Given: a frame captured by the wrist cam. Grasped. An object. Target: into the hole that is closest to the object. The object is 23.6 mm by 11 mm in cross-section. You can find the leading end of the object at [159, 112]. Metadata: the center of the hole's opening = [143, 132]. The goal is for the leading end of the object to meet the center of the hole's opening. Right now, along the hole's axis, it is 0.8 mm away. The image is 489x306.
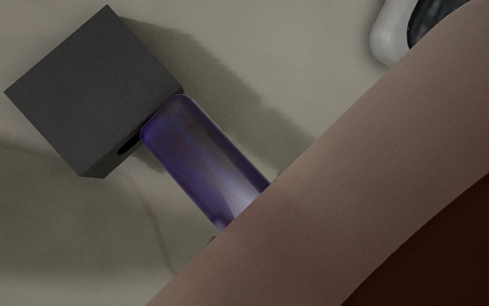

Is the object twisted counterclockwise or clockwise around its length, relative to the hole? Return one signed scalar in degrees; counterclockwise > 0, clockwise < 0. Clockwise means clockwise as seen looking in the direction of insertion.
14
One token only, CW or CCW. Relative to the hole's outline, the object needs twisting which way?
CW
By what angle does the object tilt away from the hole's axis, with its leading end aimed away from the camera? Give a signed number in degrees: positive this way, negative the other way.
11
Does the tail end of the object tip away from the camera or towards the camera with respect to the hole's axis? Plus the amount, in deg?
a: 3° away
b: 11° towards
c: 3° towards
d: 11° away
b
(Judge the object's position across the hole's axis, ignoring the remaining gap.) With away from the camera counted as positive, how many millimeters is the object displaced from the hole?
-10.6 mm
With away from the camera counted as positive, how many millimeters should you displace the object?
10.6 mm
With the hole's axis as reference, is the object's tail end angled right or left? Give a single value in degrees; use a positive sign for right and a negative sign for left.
-1
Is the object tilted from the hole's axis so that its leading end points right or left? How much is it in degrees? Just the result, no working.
1° right
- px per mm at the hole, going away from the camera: 0.6
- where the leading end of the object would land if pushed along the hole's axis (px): [158, 110]
